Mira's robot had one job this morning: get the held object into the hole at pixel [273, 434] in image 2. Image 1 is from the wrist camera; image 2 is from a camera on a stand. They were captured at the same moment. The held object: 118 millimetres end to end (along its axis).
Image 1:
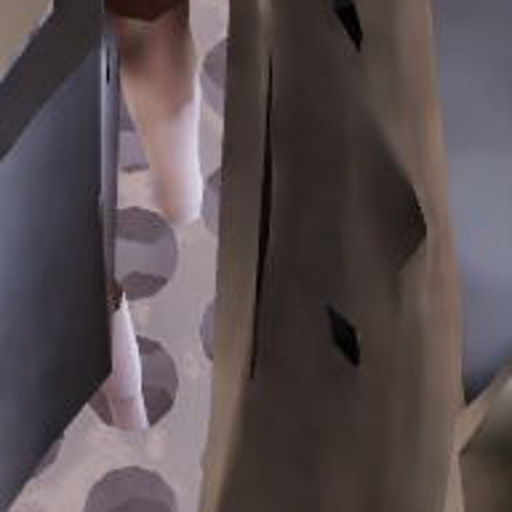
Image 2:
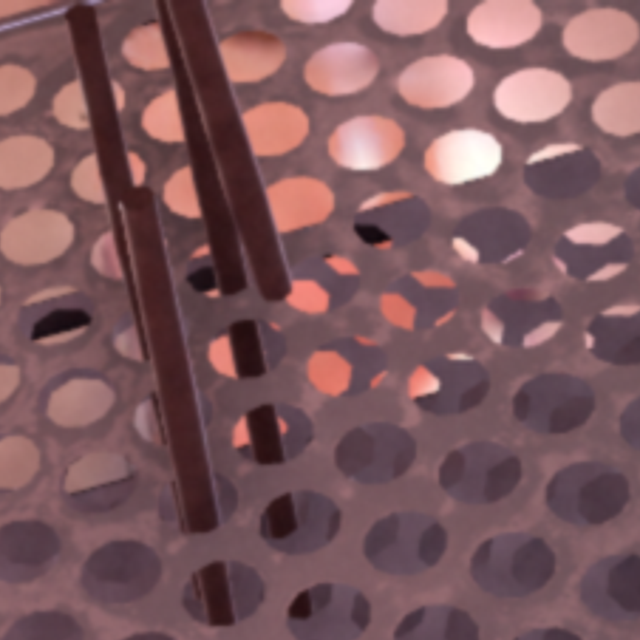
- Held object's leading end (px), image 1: (180,205)
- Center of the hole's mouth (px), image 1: (132,253)
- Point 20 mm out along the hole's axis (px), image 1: (126,216)
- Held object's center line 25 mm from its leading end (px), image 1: (176,178)
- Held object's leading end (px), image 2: (275,288)
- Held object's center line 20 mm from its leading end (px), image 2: (233,150)
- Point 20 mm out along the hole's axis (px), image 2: (246,300)
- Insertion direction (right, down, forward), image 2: [0.21, 0.61, 0.76]
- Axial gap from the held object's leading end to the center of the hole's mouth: 24.3 mm
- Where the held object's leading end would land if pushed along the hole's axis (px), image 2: (306,453)
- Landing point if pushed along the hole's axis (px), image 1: (183,251)
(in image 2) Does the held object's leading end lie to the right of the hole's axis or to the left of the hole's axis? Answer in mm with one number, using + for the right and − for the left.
2.9
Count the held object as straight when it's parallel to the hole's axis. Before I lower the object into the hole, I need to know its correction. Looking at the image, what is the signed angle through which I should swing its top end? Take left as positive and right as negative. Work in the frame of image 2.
-4.1°
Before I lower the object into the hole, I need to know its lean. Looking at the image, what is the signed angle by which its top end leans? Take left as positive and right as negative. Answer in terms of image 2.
4.1°
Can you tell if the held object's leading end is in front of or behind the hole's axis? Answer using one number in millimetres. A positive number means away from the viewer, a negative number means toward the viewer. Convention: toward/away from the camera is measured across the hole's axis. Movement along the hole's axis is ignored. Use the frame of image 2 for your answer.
-3.2
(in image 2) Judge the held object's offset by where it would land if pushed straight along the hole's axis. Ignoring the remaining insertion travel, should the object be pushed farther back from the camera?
Yes.
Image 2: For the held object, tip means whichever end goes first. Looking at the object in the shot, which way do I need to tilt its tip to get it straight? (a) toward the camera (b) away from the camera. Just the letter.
a
